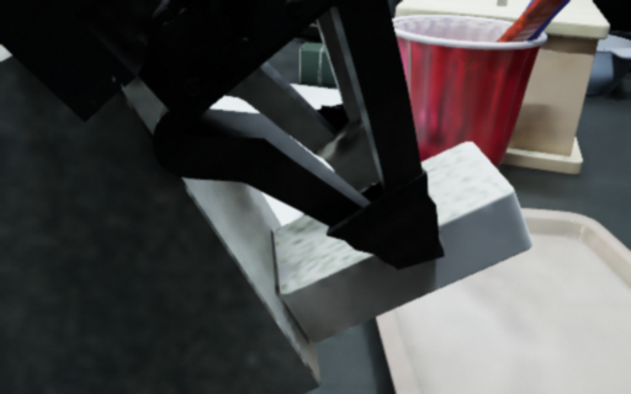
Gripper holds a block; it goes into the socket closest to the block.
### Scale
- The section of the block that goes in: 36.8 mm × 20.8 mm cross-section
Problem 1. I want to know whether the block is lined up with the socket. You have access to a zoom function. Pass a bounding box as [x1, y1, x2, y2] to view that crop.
[230, 70, 550, 390]
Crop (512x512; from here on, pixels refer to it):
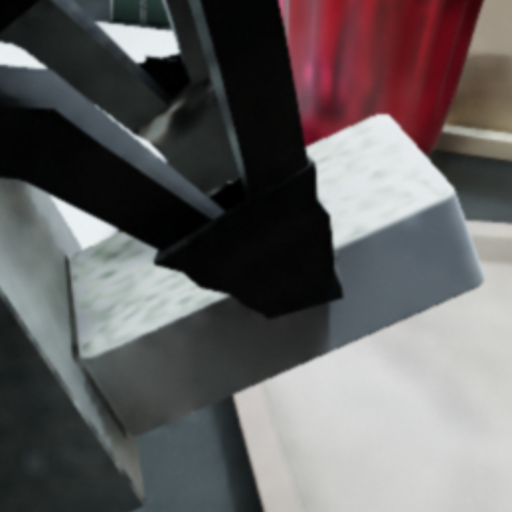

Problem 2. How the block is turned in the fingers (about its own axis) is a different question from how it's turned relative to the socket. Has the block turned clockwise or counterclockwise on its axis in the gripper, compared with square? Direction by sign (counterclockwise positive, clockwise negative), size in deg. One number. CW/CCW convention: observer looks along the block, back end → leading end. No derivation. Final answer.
1.5

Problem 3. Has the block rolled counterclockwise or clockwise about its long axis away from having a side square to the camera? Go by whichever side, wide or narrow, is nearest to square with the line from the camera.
counterclockwise

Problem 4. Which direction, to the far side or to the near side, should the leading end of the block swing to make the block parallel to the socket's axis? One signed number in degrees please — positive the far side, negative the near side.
0.8

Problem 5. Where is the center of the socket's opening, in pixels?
(94, 341)

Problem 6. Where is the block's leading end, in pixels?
(96, 343)

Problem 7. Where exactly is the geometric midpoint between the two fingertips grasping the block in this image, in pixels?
(286, 244)

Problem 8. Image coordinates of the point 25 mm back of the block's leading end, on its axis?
(212, 290)

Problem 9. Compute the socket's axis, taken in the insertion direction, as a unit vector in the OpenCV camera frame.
[-0.89, 0.44, 0.12]

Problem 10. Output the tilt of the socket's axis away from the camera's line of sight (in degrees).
77.5°

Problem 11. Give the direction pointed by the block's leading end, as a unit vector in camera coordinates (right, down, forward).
[-0.90, 0.43, 0.11]

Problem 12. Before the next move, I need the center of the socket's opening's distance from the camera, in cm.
19.6 cm

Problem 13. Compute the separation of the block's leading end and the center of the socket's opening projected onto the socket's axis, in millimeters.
0.4 mm

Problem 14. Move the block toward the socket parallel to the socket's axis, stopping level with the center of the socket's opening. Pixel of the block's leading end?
(95, 343)

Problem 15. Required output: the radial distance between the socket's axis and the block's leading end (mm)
0.6 mm
